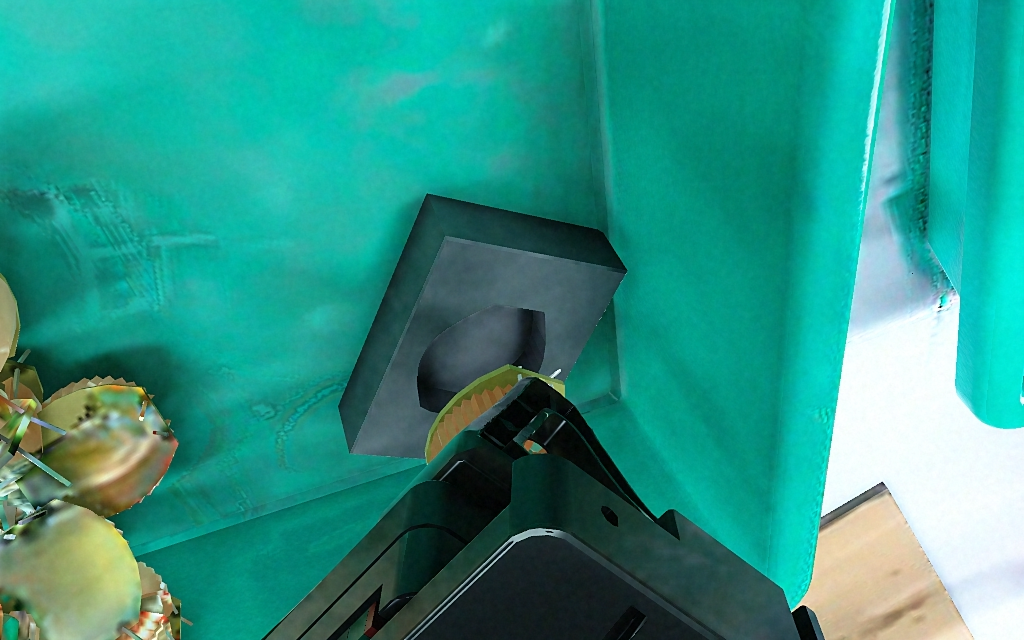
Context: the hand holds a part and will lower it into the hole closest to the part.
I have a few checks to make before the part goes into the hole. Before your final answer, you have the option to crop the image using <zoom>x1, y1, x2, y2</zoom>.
<zoom>280, 220, 620, 560</zoom>
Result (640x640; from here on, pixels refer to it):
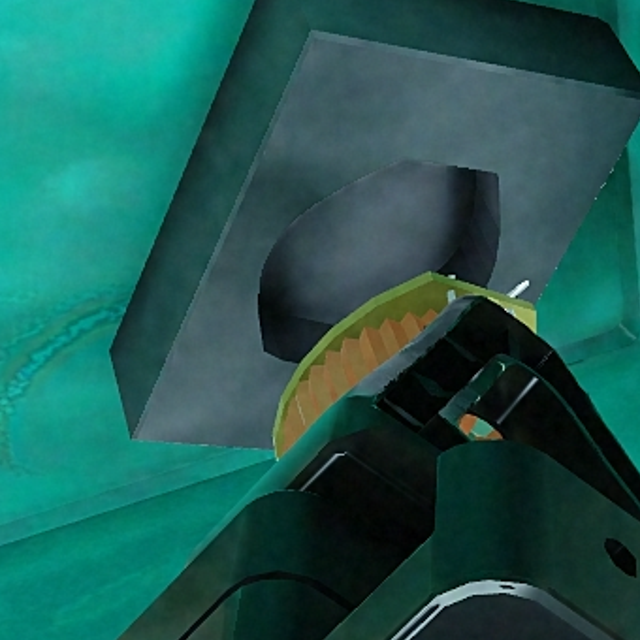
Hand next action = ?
Move the part 2 mm to the right and 5 mm away from the viewer. Then push it straight in.
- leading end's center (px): [403, 382]
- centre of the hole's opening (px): [380, 272]
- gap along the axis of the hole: 23 mm
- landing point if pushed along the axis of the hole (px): [350, 252]
